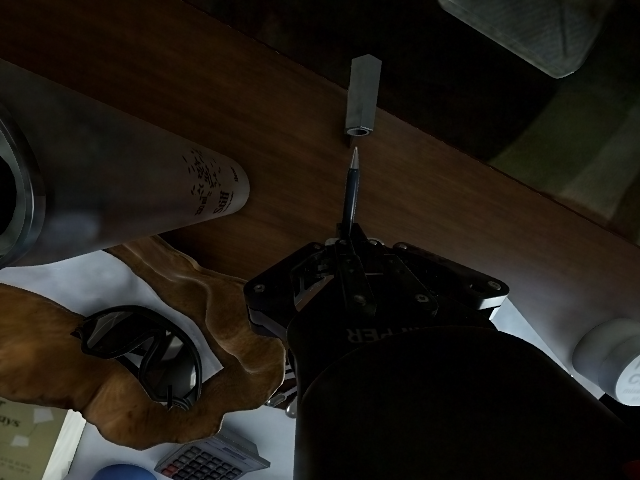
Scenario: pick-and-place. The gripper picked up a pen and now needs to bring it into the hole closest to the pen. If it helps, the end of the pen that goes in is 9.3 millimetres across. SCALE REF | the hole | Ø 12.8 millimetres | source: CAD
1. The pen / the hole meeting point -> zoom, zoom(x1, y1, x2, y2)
zoom(320, 90, 420, 190)
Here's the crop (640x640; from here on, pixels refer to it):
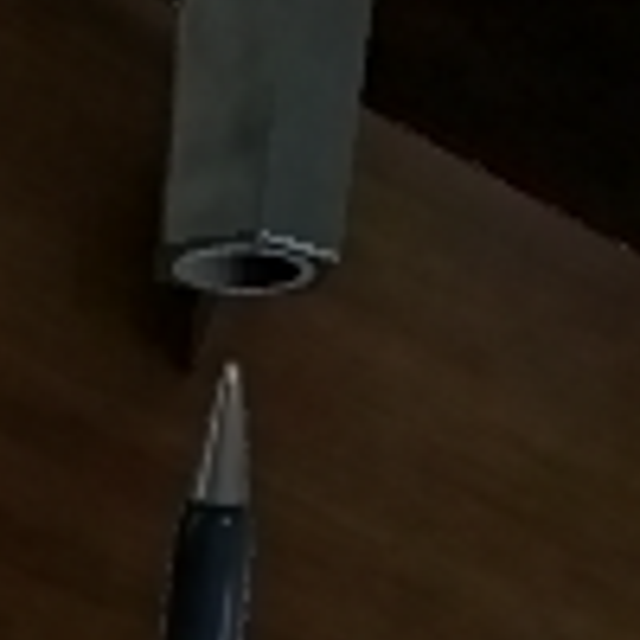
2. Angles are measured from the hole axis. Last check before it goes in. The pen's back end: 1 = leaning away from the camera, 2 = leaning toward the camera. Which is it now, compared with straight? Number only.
1
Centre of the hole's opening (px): x=242, y=270
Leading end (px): x=233, y=357
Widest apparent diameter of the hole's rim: 117 px
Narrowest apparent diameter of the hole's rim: 37 px
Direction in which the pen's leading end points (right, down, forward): [0.03, -0.88, -0.48]
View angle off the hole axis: 74°
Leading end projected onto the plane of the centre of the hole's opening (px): x=243, y=266
